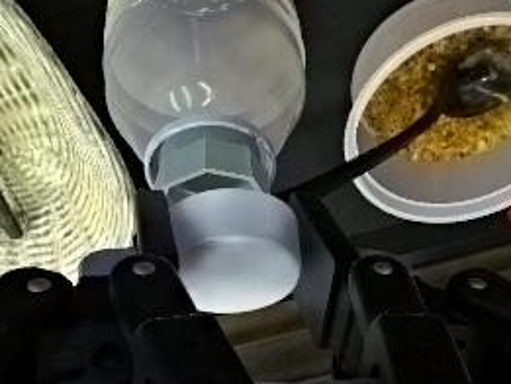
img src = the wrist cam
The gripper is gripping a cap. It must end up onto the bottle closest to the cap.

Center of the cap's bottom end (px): (227, 231)

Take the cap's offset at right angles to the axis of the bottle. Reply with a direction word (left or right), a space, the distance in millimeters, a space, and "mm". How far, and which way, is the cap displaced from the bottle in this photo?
right 3.3 mm
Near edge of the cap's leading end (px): (225, 187)

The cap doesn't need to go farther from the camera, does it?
No, it doesn't.

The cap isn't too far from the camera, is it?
Yes, it is.
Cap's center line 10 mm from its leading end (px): (229, 266)
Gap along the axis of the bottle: 3.2 mm
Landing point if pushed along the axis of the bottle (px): (227, 221)

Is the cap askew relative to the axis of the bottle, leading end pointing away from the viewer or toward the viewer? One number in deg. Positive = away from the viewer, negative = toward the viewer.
-6

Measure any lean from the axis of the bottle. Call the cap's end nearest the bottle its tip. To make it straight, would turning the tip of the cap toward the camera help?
No
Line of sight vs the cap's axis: 56°
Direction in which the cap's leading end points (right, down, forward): [0.07, -0.79, 0.60]
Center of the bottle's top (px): (212, 210)

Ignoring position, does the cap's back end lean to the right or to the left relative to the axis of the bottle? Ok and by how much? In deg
1° left

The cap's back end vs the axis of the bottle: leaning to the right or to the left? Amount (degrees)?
1° left
